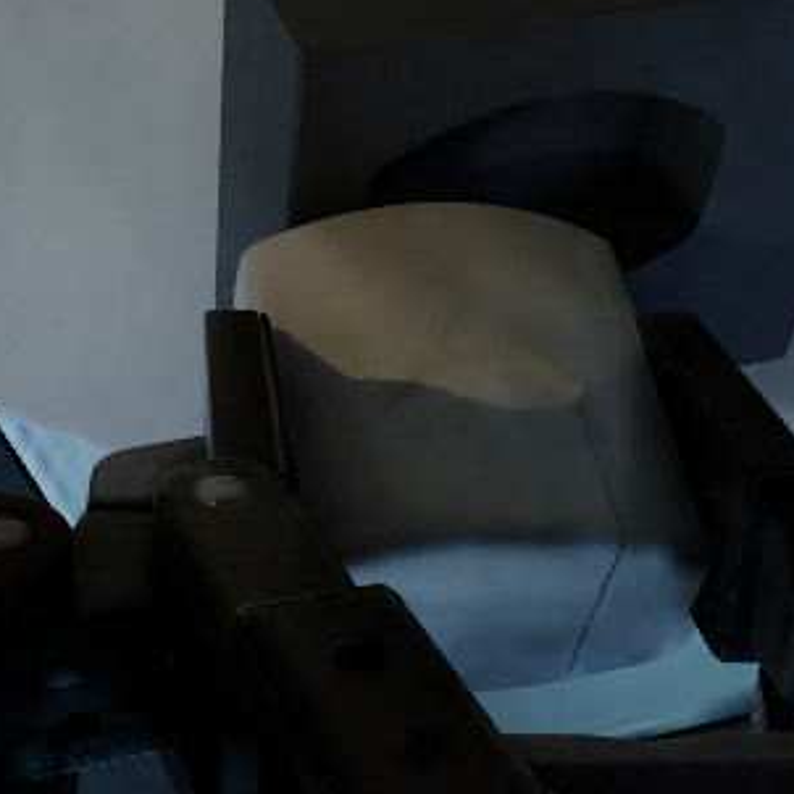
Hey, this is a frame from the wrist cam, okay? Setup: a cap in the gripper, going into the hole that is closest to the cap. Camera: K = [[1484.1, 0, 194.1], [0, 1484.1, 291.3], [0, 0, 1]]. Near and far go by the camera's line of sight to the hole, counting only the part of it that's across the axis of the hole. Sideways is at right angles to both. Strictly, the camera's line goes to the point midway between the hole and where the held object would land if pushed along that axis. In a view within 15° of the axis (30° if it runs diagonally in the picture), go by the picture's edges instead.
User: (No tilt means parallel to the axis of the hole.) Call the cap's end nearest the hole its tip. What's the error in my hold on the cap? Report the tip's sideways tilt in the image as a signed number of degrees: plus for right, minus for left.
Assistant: 13°

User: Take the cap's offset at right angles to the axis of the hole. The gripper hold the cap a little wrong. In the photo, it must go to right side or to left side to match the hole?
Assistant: Right side

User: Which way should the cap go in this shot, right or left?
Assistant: It should go right.
